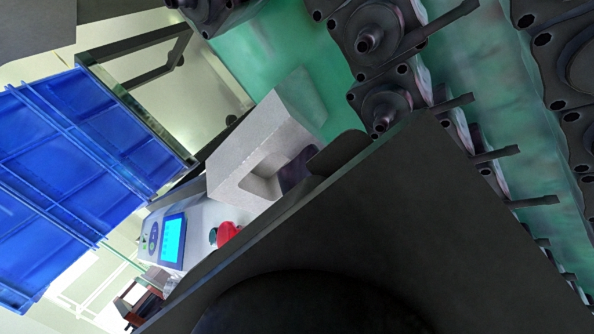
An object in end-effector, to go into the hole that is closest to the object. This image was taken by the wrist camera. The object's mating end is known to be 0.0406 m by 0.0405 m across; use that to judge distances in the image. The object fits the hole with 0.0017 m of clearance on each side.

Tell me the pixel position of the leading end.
[306, 167]

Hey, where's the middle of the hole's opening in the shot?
[273, 178]

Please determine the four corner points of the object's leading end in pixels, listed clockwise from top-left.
[273, 173], [311, 140], [336, 162], [302, 189]

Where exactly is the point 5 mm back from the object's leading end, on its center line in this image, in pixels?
[308, 172]

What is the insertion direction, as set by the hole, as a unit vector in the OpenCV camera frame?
[-0.32, -0.65, 0.68]

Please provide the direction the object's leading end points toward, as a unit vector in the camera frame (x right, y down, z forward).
[-0.33, -0.68, 0.65]

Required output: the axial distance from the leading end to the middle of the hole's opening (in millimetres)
6.2

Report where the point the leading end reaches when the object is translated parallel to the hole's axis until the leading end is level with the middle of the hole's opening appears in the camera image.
[303, 162]

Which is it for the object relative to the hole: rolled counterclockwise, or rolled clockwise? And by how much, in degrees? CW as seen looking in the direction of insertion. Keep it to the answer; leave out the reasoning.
1° clockwise

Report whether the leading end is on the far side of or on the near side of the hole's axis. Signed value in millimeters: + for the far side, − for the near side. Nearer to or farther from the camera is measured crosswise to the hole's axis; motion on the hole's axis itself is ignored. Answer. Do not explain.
-2.9

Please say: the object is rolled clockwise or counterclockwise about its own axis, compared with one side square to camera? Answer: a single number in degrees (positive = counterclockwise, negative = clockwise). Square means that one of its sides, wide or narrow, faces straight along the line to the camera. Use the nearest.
19

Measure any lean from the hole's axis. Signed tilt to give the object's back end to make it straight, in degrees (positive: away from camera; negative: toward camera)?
-3°

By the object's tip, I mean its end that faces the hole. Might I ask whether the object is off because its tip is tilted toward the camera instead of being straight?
Yes
